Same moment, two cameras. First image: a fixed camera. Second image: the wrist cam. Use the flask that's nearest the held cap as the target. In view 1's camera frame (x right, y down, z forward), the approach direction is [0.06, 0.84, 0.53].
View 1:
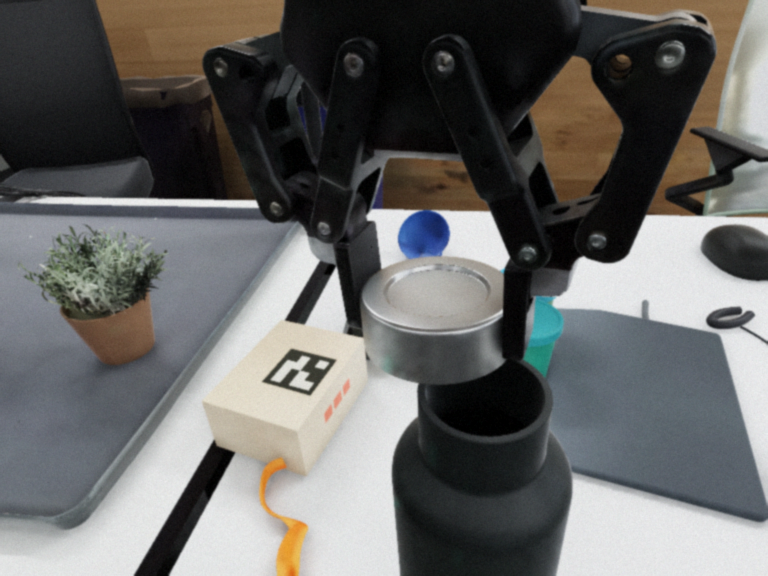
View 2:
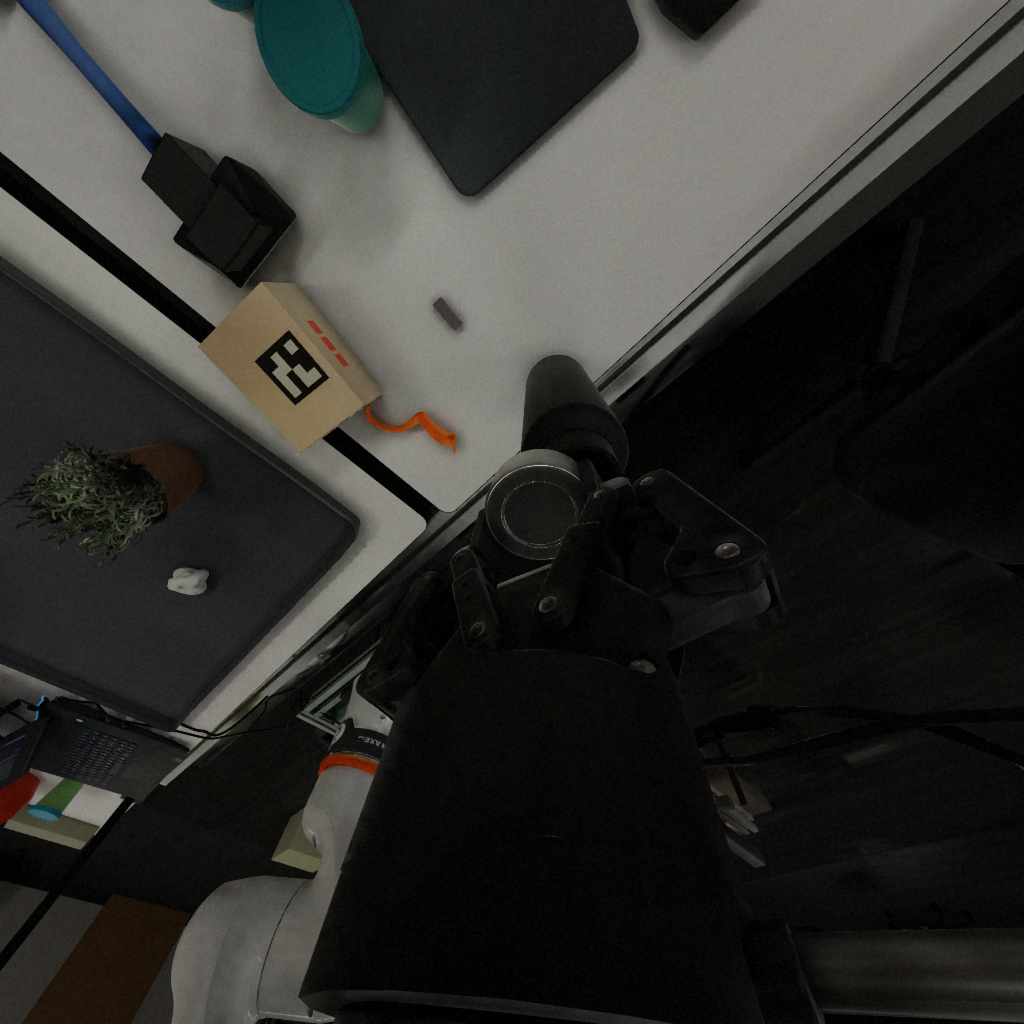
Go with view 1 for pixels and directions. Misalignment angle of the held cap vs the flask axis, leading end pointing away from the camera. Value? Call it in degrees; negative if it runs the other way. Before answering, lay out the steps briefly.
If it were straight, the held cap would be seen about 52° from end-on
It's seen about 56° from end-on
Its back end leans 56 - 52 = 4° away from the camera, so its leading end points toward the camera
So: -4
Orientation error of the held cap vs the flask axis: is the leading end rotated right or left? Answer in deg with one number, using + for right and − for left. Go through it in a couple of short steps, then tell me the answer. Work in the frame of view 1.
Leading end at (437, 338)
20 mm back along its center line: (436, 292)
If it were straight, that would be at (437, 294)
The difference has a component of 0.7 px left
At about 2.77 px/mm, that's 0.7 / 2.77 = 0.3 mm
Its back end leans asin(0.3 / 20) = 1° that way, so its leading end points right
So: 1
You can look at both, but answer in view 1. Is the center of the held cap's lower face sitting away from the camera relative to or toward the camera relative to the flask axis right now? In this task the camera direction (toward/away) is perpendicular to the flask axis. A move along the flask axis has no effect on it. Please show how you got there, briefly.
View 1: leading end at (437, 338), flask at (483, 390)
View 2: leading end at (540, 497), flask at (581, 484)
Let g be the gap along the axis, d the offset away from view 1's camera, and s the offset to the right in view 1
s ≈ -17.4 mm
In view 1 it looks 18.0 mm out along the axis: 0.73 g + 0.69 d + 0.04 s = 18.0
In view 2 it looks 1.0 mm out along the axis: 0.46 g - 0.76 d - 0.45 s = 1.0
Solving: g = 10.9 mm, d = 15.6 mm
So: Away
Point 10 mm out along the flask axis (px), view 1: (485, 369)
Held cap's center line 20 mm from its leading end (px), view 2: (539, 514)
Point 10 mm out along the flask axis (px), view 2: (583, 492)
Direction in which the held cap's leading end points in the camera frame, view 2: [0.10, -0.48, 0.87]
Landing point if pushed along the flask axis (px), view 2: (540, 488)
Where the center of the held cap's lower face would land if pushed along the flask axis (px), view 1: (438, 360)
